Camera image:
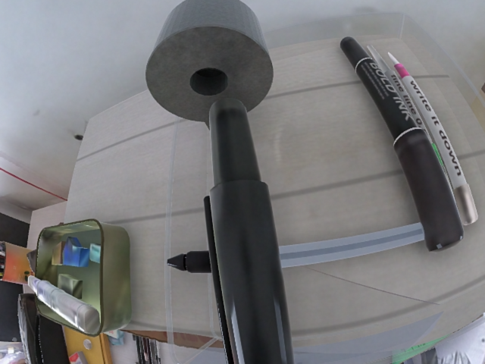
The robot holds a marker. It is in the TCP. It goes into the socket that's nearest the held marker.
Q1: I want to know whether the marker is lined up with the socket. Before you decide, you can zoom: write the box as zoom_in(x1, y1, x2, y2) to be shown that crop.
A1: zoom_in(110, 0, 370, 260)
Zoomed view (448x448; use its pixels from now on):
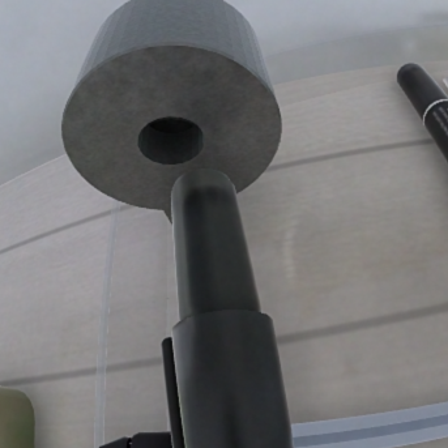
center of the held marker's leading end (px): (201, 182)
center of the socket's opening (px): (170, 141)
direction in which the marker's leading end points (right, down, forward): [-0.14, -0.92, 0.36]
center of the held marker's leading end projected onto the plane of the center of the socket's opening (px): (200, 152)

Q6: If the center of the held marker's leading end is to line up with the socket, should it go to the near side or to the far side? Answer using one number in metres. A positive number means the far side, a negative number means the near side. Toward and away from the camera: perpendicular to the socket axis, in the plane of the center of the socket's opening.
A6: -0.0034

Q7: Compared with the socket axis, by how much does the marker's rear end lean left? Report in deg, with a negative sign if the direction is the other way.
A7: -4

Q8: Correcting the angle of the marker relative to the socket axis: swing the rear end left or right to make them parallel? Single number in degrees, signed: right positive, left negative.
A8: -4

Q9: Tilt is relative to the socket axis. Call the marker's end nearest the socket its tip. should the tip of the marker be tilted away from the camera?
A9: yes

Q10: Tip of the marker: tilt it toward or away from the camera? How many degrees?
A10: Away, 3°
